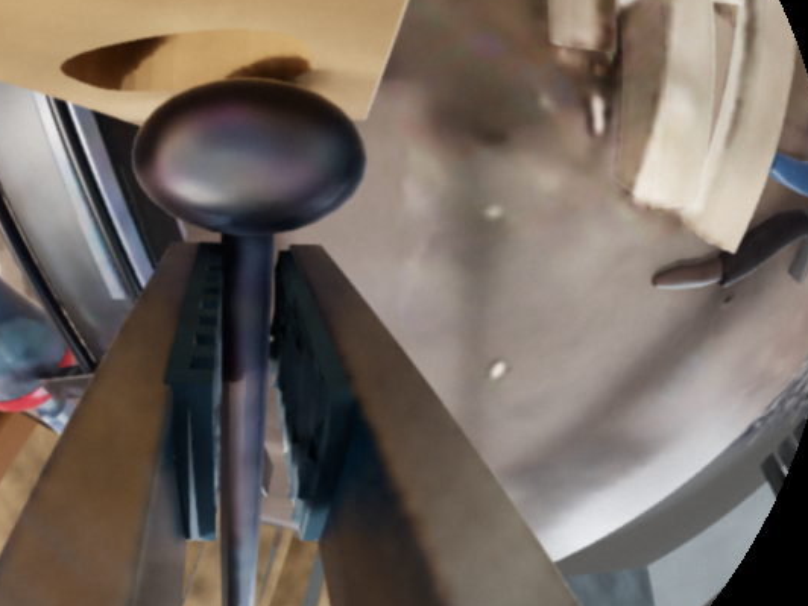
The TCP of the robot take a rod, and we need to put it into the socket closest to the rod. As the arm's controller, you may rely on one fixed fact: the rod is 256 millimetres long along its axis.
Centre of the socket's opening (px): [183, 65]
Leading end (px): [249, 84]
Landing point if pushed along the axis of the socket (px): [249, 76]
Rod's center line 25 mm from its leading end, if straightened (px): [248, 228]

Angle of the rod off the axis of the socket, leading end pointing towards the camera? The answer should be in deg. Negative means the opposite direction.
0

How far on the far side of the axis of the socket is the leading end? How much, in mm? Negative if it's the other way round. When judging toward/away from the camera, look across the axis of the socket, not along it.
5

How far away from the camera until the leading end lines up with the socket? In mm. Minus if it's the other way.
-5

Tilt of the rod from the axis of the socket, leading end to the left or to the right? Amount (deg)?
Right, 1°
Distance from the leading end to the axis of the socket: 12 mm
